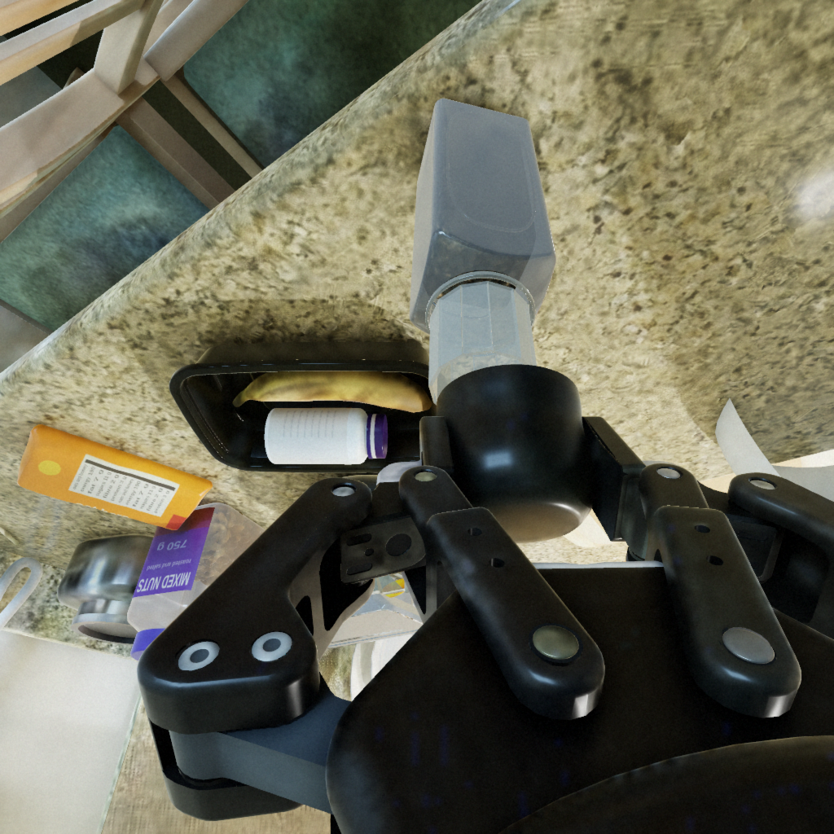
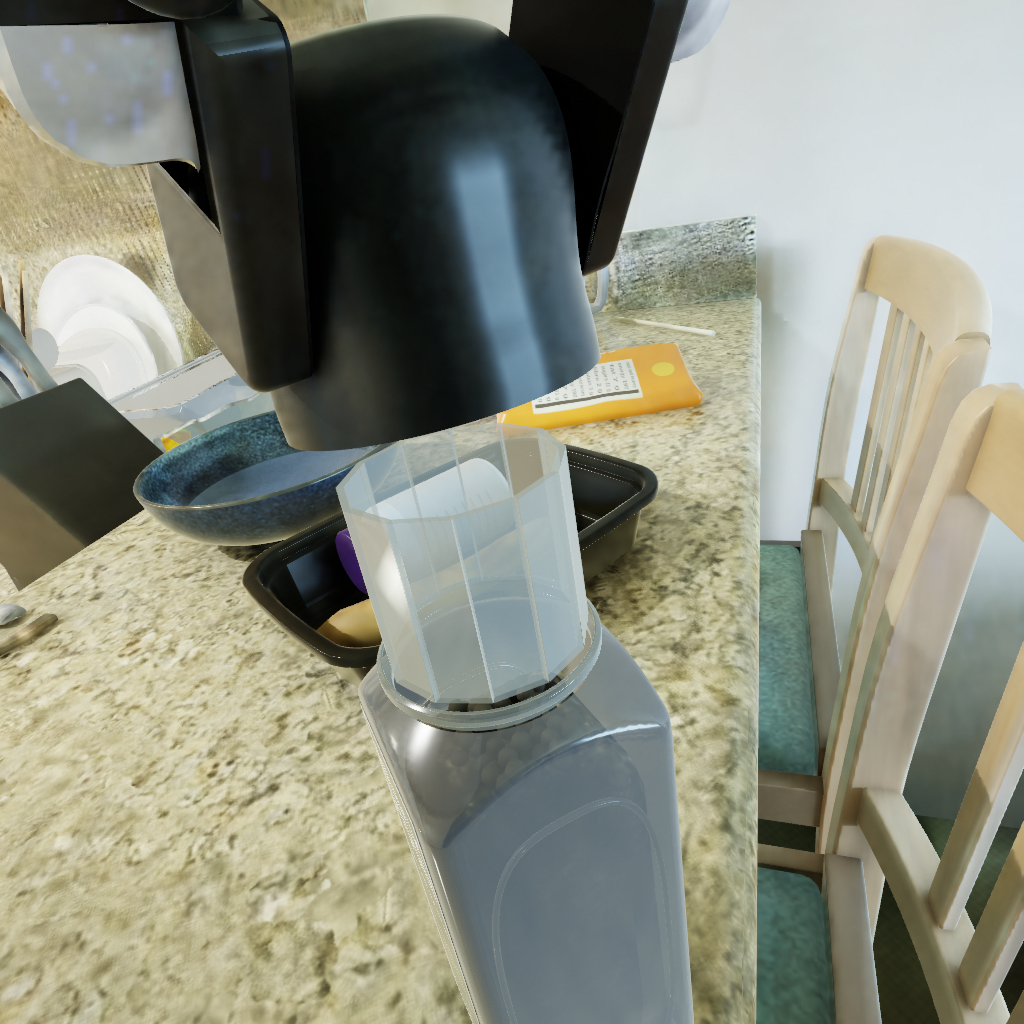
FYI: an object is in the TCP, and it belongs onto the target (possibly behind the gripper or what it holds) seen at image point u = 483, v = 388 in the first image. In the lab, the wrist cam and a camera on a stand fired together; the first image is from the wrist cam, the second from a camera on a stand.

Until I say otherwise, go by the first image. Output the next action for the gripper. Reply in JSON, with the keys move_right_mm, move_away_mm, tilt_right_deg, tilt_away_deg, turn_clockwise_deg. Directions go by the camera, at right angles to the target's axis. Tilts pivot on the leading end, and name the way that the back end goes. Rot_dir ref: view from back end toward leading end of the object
{"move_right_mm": -7.5, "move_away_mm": 11.9, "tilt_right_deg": 1, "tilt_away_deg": -7, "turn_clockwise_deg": 0}
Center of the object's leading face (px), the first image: (506, 404)
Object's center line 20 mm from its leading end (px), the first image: (510, 460)
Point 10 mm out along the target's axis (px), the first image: (485, 410)
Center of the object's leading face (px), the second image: (443, 391)
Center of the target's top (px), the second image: (450, 466)
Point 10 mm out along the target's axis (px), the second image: (438, 413)
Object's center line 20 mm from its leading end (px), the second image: (402, 249)
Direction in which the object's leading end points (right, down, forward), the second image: [0.24, 0.90, 0.36]
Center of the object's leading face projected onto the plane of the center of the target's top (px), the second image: (466, 498)
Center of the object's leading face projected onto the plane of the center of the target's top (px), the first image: (503, 365)
